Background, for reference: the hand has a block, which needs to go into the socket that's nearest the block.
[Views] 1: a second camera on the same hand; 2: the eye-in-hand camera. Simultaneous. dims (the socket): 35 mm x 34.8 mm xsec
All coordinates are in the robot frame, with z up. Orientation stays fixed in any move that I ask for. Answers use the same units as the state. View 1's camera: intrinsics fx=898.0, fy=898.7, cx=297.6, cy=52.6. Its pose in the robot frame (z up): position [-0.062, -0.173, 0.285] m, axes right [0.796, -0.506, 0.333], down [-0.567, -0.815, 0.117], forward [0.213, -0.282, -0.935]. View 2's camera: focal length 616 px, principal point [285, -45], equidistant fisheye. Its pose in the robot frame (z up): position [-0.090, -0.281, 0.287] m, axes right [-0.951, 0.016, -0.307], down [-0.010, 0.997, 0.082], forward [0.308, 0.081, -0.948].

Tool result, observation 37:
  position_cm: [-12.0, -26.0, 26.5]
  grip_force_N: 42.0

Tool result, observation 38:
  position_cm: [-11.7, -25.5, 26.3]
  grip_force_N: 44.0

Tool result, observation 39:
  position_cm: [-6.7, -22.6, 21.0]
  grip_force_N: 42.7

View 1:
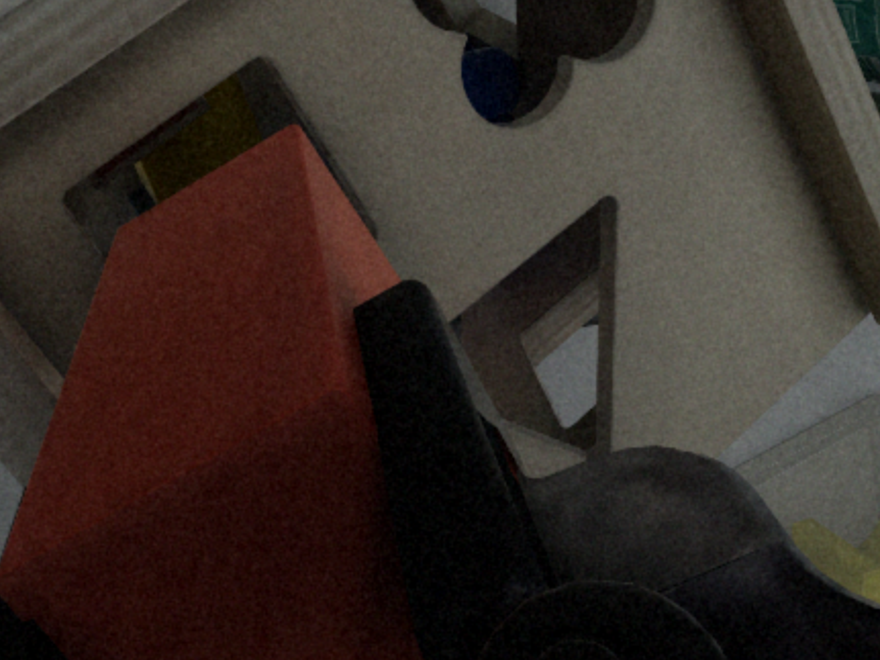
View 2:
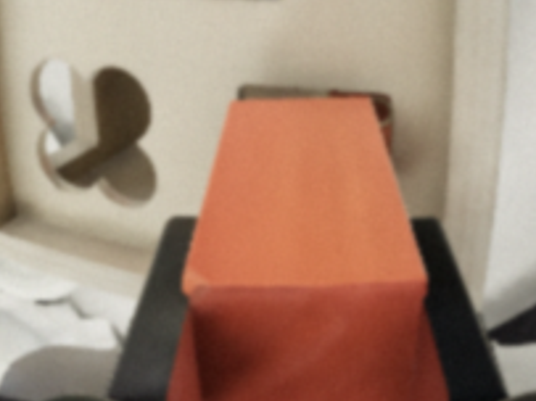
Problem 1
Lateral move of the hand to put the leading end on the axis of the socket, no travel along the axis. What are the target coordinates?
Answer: [-6.7, -22.2, 21.0]
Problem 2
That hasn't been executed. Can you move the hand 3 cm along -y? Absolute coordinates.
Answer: [-6.7, -25.6, 21.0]
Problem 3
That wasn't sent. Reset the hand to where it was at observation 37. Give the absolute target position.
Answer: [-12.0, -26.0, 26.5]
